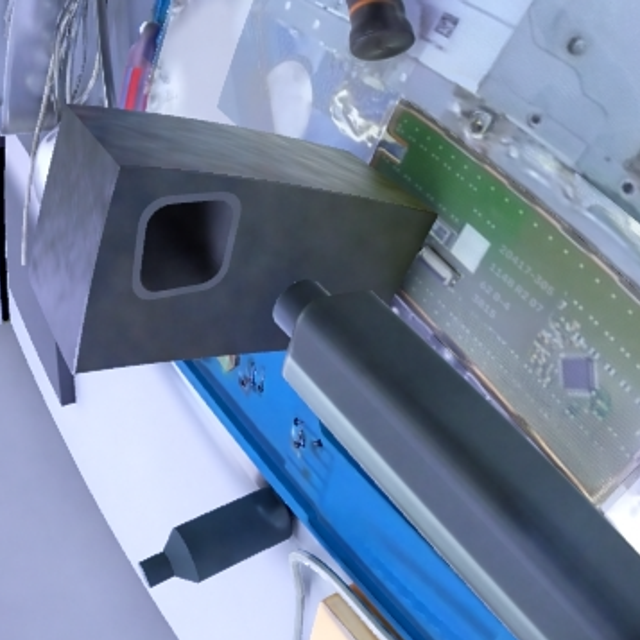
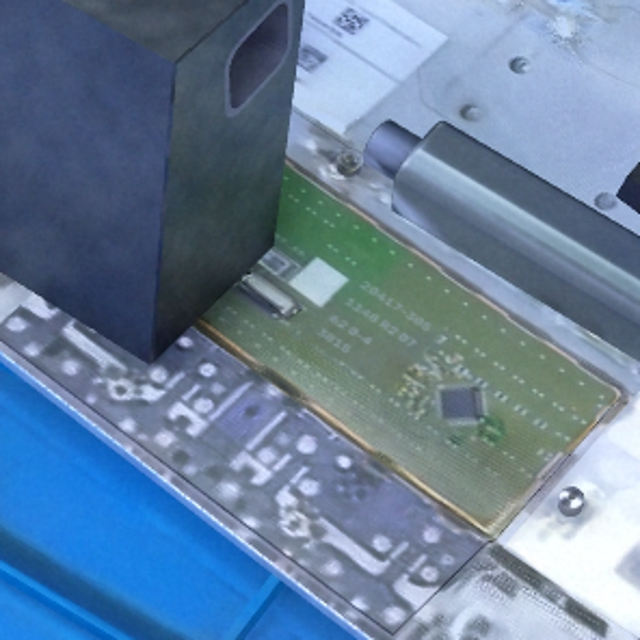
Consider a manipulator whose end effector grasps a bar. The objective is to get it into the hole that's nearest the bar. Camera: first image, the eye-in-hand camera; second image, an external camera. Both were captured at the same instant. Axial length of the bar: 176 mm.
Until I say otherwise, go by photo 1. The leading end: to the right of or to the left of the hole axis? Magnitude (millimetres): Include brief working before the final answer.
Leading end at (296,302), hole at (186,246)
Gap along the axis ≈ 26.3 mm
Pushed straight in, it lands at (228,232)
Its miss has a component of 39.6 px to the right
Scale that way ≈ 5.27 px/mm
Offset = 39.6 / 5.27 = 7.5 mm
Final answer: right, 7.5 mm
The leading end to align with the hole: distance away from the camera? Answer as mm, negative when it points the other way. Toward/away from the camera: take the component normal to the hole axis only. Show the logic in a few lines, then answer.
Photo 1: leading end at (296,302), hole at (186,246)
Photo 2: leading end at (376,140), hole at (259,56)
Let g be the gap along the axis, d the offset away from photo 1's camera, and s the offset to the right in photo 1
s ≈ 7.5 mm
In photo 1 it looks 19.7 mm out along the axis: 0.62 g + 0.79 d - 0.04 s = 19.7
In photo 2 it looks 27.5 mm out along the axis: 0.92 g + 0.08 d + 0.37 s = 27.5
Solving: g = 26.5 mm, d = 4.5 mm
Final answer: -4.5
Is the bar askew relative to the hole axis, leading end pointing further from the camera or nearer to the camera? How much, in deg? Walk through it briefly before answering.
Leading end at (296,302)
50 mm back along its center line: (500,513)
If it were straight, that would be at (498,512)
The difference has a component of 2.7 px further from the camera
At about 1.7 px/mm, that's 2.7 / 1.7 = 1.6 mm
Its tail end leans asin(1.6 / 50) = 2° that way, so its leading end points nearer to the camera
Final answer: nearer, 2°
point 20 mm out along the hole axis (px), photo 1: (232,299)
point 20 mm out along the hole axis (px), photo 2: (344,103)
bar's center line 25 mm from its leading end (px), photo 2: (485,206)
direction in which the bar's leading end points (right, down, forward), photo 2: [-0.77, -0.52, 0.37]
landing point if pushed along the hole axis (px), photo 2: (265,78)
